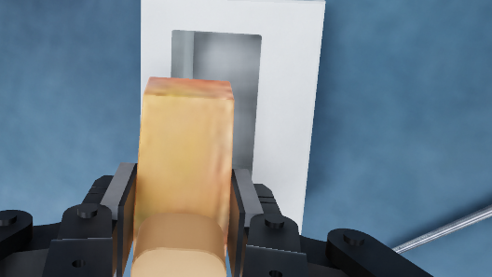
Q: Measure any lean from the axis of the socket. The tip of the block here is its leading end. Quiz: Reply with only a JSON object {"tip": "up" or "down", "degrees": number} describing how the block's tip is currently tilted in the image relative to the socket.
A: {"tip": "up", "degrees": 6}
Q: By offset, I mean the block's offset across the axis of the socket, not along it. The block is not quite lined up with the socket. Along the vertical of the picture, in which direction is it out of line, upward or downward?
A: Downward
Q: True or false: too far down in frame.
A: True
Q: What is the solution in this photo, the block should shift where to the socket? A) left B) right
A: B
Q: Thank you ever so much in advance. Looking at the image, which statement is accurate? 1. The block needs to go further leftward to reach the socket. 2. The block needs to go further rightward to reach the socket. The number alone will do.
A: 2
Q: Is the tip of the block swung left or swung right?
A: It's swung left.
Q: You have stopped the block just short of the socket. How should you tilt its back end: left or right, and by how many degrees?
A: Left, 15°
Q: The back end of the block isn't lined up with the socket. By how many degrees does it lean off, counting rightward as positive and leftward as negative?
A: +15°
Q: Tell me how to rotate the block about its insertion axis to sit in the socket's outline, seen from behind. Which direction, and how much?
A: Counterclockwise, 2 degrees
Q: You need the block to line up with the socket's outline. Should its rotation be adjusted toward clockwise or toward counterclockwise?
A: It should be adjusted toward counterclockwise.
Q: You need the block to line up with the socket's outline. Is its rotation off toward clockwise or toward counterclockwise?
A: It's off toward clockwise.
